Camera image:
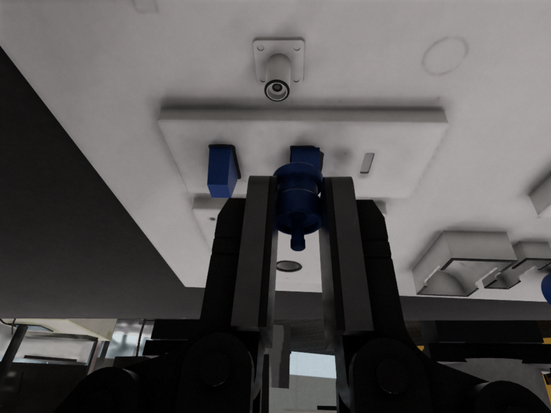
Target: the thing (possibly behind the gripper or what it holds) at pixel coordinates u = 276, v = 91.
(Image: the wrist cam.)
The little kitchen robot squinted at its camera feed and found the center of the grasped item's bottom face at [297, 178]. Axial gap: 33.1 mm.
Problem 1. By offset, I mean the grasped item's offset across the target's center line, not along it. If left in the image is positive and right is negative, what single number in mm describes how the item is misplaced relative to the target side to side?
-7.6 mm
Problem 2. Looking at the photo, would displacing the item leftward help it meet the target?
Yes
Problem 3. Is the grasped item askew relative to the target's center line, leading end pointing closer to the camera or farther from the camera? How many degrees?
0 degrees
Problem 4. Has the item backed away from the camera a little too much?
Yes
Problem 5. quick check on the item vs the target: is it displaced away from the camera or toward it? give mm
away from the camera, 3.7 mm
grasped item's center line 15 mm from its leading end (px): [297, 223]
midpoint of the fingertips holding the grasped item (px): [299, 218]
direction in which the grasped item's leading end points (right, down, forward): [0.04, -0.83, 0.56]
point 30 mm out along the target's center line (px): [271, 159]
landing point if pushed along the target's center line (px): [299, 101]
